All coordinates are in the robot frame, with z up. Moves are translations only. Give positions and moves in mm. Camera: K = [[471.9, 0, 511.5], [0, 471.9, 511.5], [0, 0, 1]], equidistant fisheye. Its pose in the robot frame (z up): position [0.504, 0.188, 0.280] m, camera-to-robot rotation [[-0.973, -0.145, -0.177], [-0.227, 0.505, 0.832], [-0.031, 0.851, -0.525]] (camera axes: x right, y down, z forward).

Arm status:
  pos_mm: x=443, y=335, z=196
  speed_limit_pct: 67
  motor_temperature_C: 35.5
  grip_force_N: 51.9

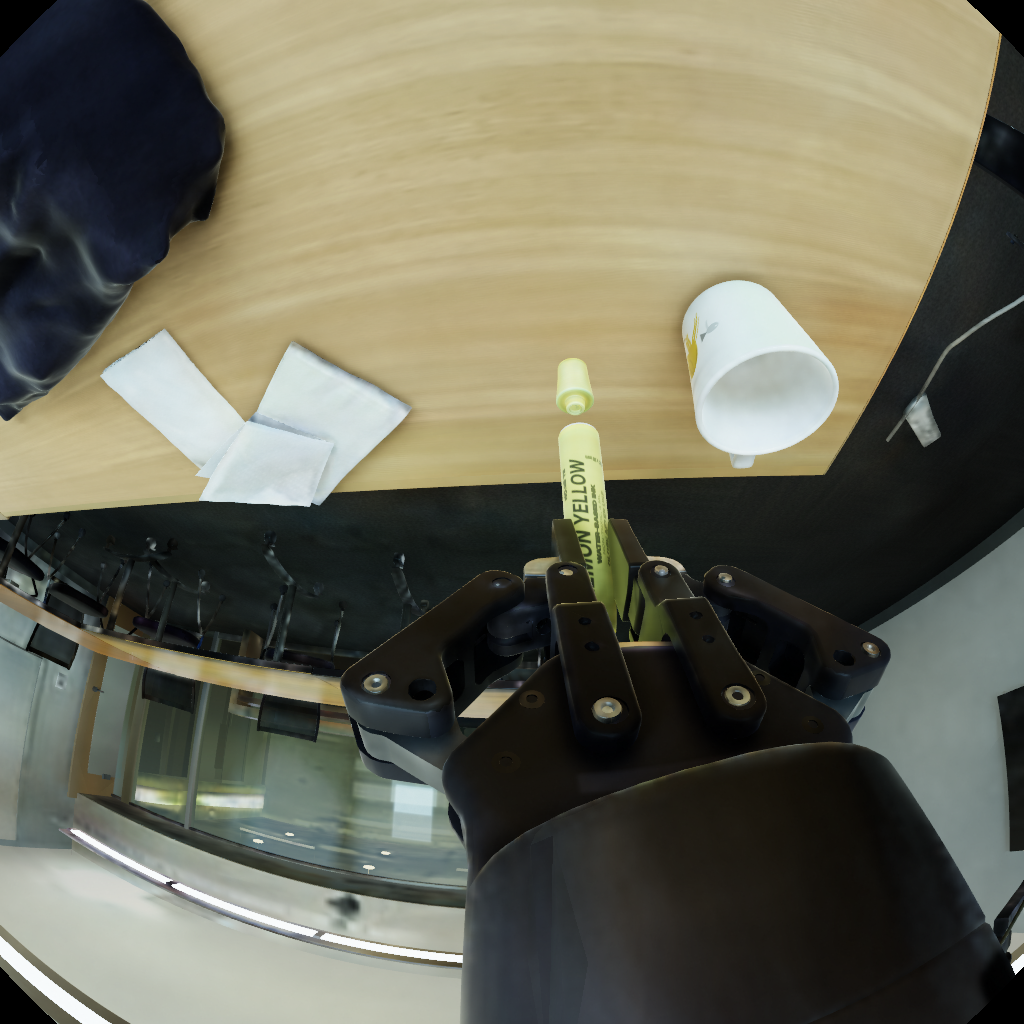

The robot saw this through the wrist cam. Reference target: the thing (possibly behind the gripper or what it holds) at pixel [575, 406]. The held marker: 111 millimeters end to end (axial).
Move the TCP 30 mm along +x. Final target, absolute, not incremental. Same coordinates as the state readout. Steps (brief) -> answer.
Now at x=443, y=335, z=196
Move by x=30, y=0, z=0
x: 443 + 30 = 473
y: 335 + 0 = 335
z: 196 + 0 = 196
So: x=473, y=335, z=196
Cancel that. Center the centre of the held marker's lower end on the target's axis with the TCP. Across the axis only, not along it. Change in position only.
x=-1, y=2, z=0
